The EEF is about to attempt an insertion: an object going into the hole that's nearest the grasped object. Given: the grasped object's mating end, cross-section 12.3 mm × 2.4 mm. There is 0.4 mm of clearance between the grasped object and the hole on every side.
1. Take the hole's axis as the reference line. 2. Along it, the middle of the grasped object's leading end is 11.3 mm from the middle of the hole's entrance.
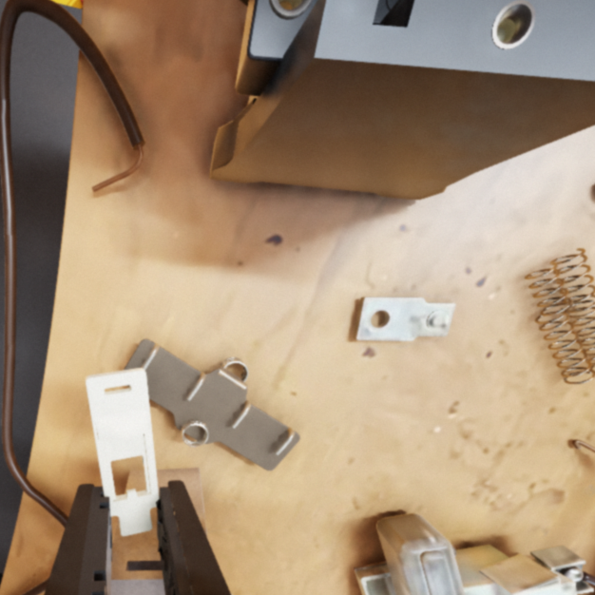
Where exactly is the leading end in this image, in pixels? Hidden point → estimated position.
(136, 530)
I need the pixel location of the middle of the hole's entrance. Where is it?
(152, 565)
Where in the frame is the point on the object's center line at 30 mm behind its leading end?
(120, 414)
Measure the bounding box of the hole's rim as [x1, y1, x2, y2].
[125, 560, 178, 570]
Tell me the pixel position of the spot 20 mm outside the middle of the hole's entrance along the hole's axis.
(143, 497)
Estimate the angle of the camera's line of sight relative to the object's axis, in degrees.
50°
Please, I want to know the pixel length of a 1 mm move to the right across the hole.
4.0
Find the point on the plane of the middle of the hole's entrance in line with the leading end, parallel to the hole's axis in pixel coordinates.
(141, 567)
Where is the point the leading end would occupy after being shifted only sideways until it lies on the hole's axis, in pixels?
(147, 528)
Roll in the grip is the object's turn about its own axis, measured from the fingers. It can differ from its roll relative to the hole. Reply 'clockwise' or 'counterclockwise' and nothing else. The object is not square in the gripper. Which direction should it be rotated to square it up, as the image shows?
clockwise
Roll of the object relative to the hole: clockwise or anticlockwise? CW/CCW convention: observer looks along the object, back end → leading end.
Anticlockwise
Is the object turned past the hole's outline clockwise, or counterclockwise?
counterclockwise
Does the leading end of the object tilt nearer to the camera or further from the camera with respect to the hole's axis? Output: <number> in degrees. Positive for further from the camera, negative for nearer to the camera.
+1
